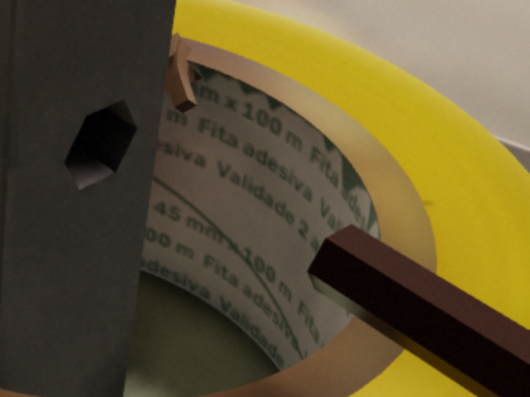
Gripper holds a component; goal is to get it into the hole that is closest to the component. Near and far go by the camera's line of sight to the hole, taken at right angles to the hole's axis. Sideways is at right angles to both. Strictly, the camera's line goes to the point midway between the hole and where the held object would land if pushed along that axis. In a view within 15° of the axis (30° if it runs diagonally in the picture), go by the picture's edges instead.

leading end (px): (332, 256)
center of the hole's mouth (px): (101, 145)
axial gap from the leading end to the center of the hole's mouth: 32 mm

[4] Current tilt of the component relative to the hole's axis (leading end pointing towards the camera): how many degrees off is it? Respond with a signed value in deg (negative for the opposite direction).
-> -1

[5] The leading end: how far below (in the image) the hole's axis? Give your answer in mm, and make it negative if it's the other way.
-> -4

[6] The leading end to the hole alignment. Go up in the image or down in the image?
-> down

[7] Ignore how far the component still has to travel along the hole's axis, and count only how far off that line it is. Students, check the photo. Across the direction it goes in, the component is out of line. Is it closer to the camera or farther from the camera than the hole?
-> Closer

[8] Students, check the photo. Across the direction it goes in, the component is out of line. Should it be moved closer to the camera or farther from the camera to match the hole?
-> Farther
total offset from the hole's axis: 5 mm
